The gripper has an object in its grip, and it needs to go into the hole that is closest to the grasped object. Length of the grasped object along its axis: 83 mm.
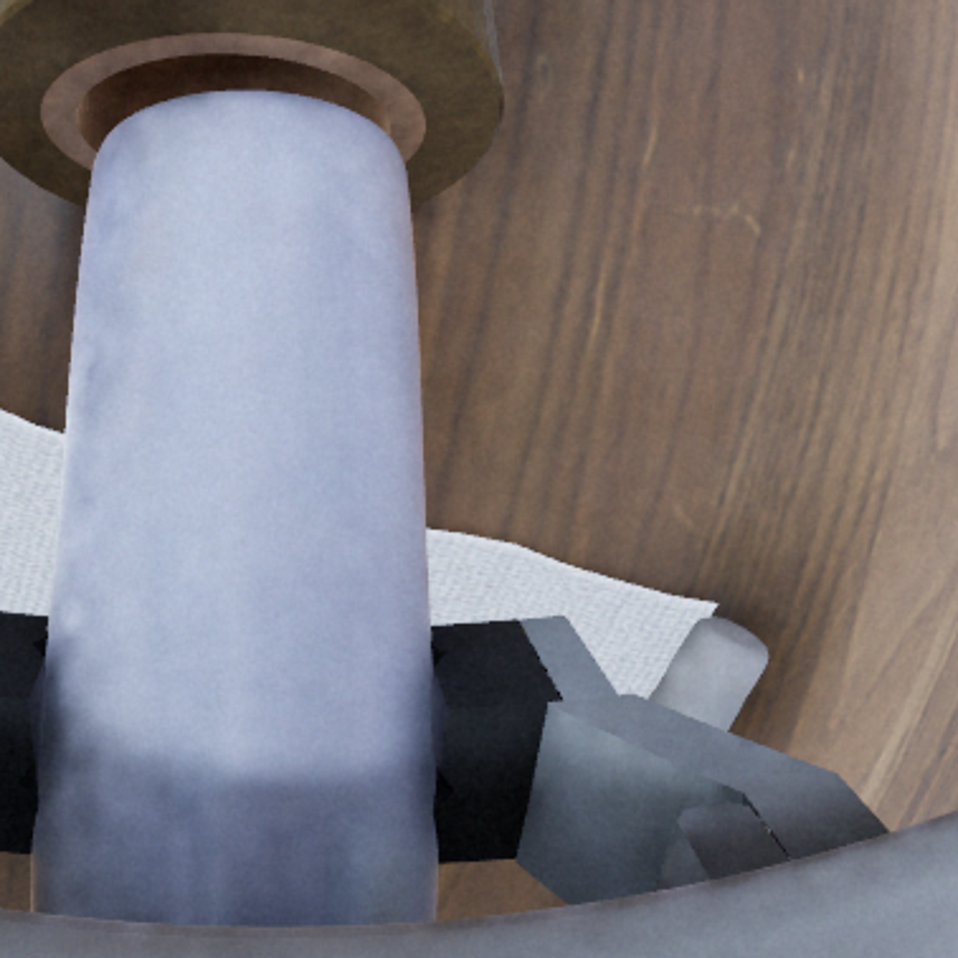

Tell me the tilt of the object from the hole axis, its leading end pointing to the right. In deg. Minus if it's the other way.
-1
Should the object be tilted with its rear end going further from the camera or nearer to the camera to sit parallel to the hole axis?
further
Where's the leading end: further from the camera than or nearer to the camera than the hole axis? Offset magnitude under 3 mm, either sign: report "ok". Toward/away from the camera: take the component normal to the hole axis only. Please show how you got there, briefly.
Leading end at [250, 167], hole at [232, 130]
Gap along the axis ≈ 4.3 mm
Pushed straight in, it lands at [251, 134]
Its miss has a component of 2.8 px further from the camera
Scale that way ≈ 4.35 px/mm
Offset = 2.8 / 4.35 = 0.6 mm
Final answer: ok
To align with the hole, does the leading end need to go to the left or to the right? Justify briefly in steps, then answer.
Leading end at [250, 167], hole at [232, 130]
Gap along the axis ≈ 4.3 mm
Pushed straight in, it lands at [251, 134]
Its miss has a component of 18.9 px to the right
Scale that way ≈ 8.73 px/mm
Offset = 18.9 / 8.73 = 2.2 mm
Final answer: left
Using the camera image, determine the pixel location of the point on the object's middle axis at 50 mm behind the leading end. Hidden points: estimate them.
[240, 625]
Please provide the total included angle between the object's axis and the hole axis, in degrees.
6°
